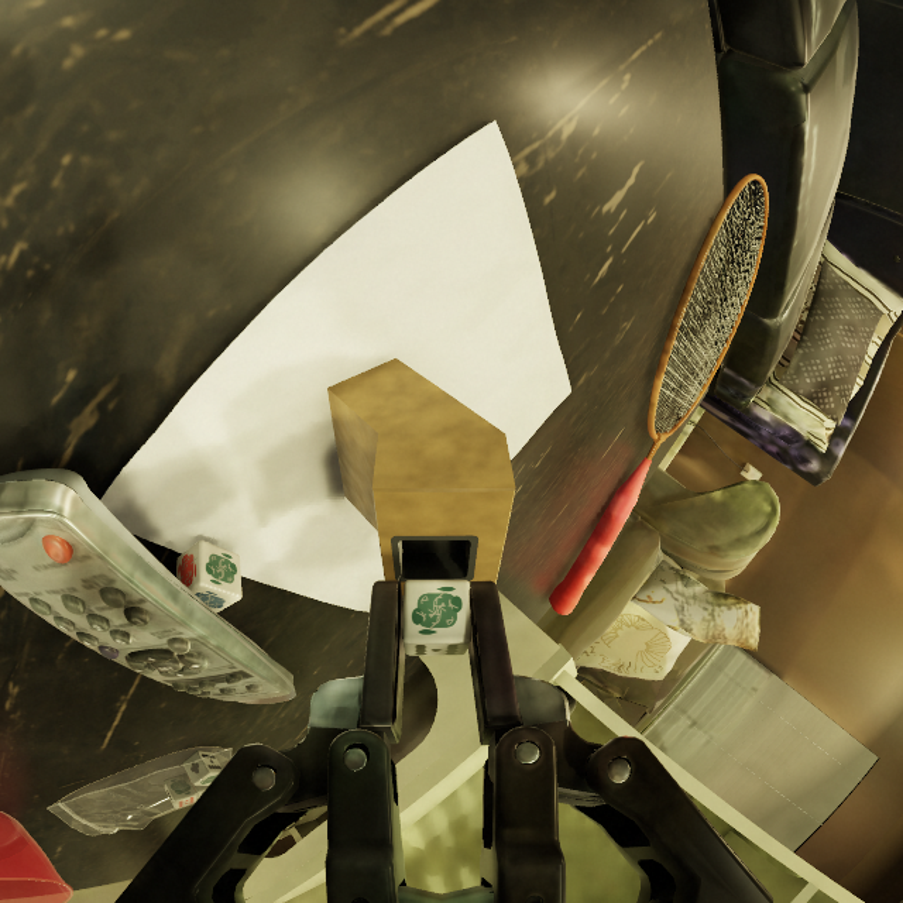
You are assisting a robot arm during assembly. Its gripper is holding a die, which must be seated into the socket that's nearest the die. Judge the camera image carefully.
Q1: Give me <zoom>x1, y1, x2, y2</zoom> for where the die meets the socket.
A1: <zoom>380, 470, 580, 670</zoom>
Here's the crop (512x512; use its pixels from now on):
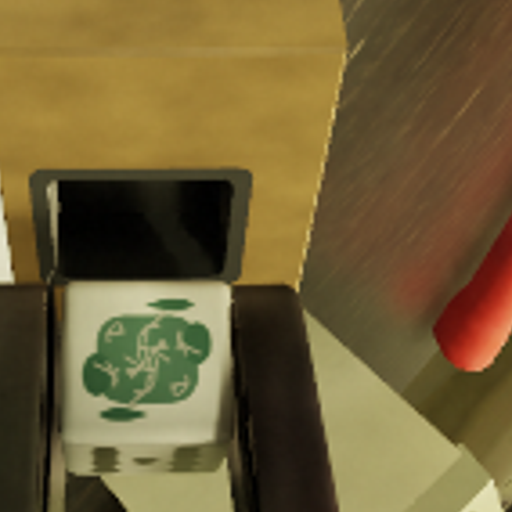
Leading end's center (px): (144, 305)
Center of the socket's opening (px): (140, 231)
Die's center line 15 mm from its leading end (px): (147, 450)
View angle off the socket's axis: 56.0°
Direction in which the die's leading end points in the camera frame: [-0.03, -0.81, 0.59]
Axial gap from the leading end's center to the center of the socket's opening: 0.0130 m
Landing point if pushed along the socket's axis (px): (142, 200)
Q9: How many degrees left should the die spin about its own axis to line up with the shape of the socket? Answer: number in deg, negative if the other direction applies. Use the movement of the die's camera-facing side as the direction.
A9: 1.3
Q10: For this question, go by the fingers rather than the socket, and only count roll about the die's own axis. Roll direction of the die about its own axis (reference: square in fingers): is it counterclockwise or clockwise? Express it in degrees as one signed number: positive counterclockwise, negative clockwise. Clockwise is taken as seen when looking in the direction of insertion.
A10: -0.7
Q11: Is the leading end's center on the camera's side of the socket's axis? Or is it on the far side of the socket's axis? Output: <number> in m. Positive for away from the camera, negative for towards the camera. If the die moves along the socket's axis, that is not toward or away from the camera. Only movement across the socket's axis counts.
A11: -0.0060
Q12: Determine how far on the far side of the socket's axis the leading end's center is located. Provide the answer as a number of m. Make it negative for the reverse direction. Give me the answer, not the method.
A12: -0.0060
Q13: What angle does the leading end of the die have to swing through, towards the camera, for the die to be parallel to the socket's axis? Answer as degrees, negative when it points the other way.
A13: -11.1
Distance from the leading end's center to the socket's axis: 0.0060 m
